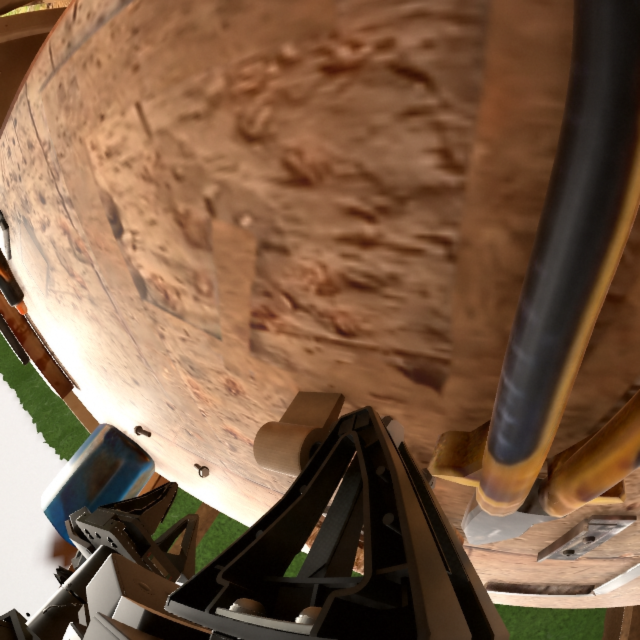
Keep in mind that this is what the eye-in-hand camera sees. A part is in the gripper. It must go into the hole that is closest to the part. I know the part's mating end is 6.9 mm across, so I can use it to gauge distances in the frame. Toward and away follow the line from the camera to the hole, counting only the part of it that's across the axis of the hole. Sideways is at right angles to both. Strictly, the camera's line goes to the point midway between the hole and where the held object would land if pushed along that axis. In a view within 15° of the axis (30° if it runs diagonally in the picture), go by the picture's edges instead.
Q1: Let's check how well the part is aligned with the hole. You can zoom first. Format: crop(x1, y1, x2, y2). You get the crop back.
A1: crop(280, 360, 420, 500)
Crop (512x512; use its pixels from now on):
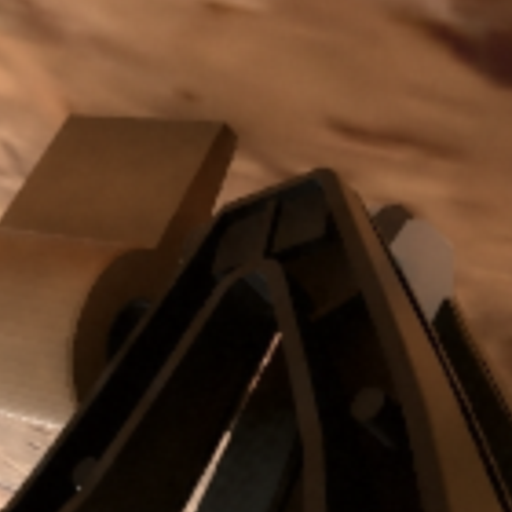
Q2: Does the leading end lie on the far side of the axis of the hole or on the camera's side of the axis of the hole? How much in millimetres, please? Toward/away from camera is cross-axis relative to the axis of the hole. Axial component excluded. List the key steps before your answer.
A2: Leading end at [198, 255], hole at [135, 344]
Gap along the axis ≈ 0.3 mm
Pushed straight in, it lands at [195, 255]
Its miss has a component of 46.6 px away from the camera
Scale that way ≈ 5.76 px/mm
Offset = 46.6 / 5.76 = 8.1 mm
Answer: 8.1 mm to the far side
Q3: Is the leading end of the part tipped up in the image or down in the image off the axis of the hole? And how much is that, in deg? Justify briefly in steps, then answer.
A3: Leading end at [198, 255]
20 mm back along its center line: [371, 274]
If it were straight, that would be at [380, 272]
The difference has a component of 3.7 px down in the image
At about 10.78 px/mm, that's 3.7 / 10.78 = 0.3 mm
Its tail end leans asin(0.3 / 20) = 1° that way, so its leading end points up in the image
Answer: 1° up
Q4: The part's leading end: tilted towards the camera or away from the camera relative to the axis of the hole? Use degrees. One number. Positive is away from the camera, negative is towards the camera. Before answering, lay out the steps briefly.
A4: Leading end at [198, 255]
20 mm back along its center line: [371, 274]
If it were straight, that would be at [380, 272]
The difference has a component of 7.6 px towards the camera
At about 4.51 px/mm, that's 7.6 / 4.51 = 1.7 mm
Its tail end leans asin(1.7 / 20) = 5° that way, so its leading end points away from the camera
Answer: 5
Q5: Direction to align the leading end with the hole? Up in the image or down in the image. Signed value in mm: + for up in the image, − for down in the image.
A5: -9.6
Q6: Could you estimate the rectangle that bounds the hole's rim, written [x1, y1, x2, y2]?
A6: [108, 301, 160, 387]
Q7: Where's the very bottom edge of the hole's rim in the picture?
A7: [128, 387]
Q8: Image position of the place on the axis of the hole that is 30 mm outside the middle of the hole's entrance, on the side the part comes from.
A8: [433, 386]
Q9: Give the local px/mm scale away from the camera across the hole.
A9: 6.1
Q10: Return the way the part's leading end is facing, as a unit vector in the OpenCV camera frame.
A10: [-0.76, 0.11, 0.64]
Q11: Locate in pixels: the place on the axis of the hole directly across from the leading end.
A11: [138, 345]
